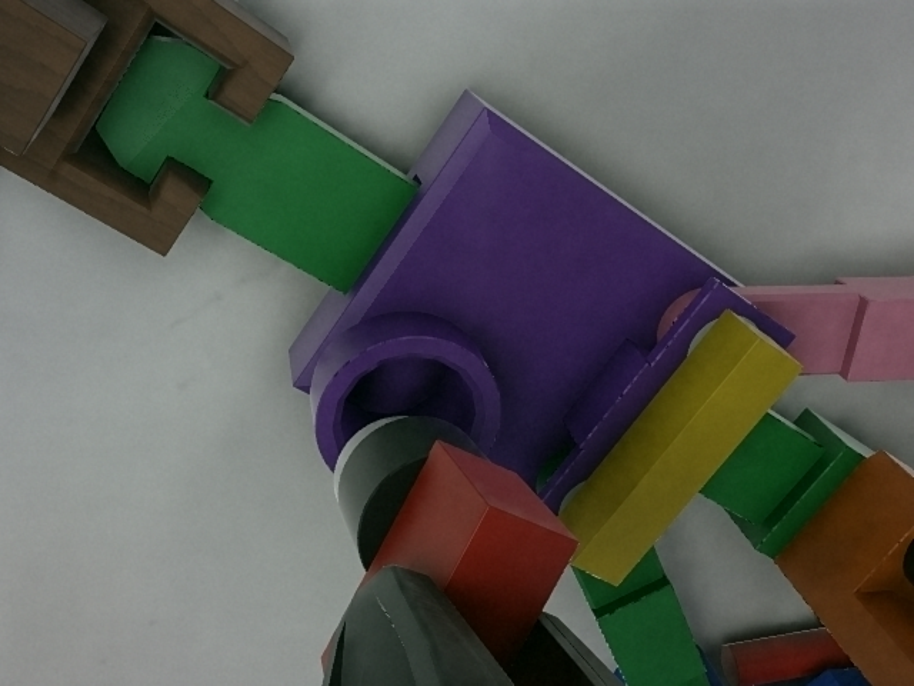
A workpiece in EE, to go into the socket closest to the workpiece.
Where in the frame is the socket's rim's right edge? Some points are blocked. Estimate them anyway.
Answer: (481, 400)
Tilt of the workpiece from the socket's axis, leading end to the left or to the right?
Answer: Left
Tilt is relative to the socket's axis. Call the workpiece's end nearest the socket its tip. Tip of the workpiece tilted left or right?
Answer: Left
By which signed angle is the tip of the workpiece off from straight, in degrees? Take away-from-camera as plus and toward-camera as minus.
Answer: +9°
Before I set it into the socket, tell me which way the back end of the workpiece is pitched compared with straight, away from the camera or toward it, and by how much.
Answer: Toward the camera by 9°
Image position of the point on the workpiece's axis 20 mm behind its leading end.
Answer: (424, 522)
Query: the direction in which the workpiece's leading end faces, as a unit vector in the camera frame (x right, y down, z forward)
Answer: [-0.29, -0.25, 0.92]
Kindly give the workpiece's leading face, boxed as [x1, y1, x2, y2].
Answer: [333, 414, 451, 527]
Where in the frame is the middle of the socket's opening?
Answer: (410, 422)
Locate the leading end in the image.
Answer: (393, 471)
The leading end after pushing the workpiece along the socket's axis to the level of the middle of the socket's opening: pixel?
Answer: (383, 434)
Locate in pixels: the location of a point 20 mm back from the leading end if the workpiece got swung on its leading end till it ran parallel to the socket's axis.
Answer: (413, 544)
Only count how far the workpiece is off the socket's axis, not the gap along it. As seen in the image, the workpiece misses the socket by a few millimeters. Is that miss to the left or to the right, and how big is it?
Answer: To the left, 5.2 mm
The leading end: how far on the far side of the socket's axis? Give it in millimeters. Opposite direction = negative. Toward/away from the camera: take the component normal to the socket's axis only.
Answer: 0.7
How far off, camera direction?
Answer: 0.7 mm too far from the camera.
